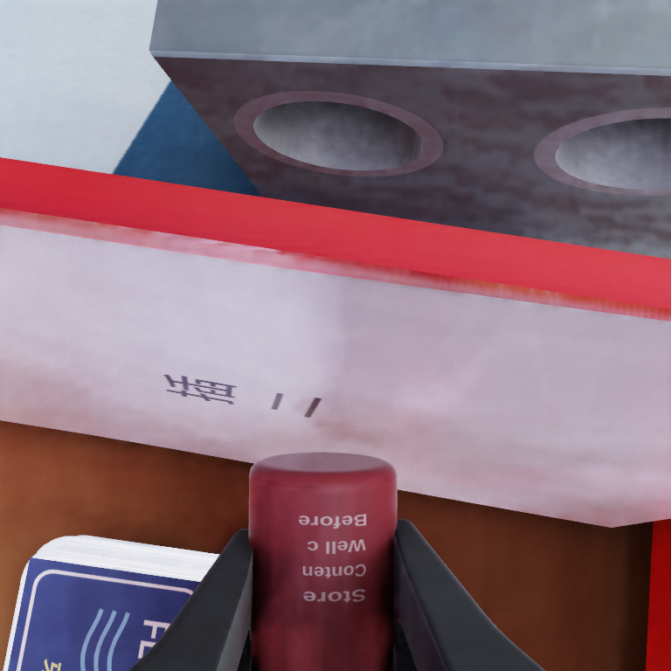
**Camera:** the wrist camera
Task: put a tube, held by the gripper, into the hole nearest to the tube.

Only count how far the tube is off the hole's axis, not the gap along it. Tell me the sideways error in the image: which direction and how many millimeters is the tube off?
Right, 4.5 mm
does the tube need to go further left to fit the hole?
yes
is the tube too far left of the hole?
no
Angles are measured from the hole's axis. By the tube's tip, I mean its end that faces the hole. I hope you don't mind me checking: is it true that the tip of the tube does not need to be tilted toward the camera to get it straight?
Yes
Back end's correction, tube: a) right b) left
b
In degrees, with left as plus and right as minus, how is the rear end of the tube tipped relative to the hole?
-7°
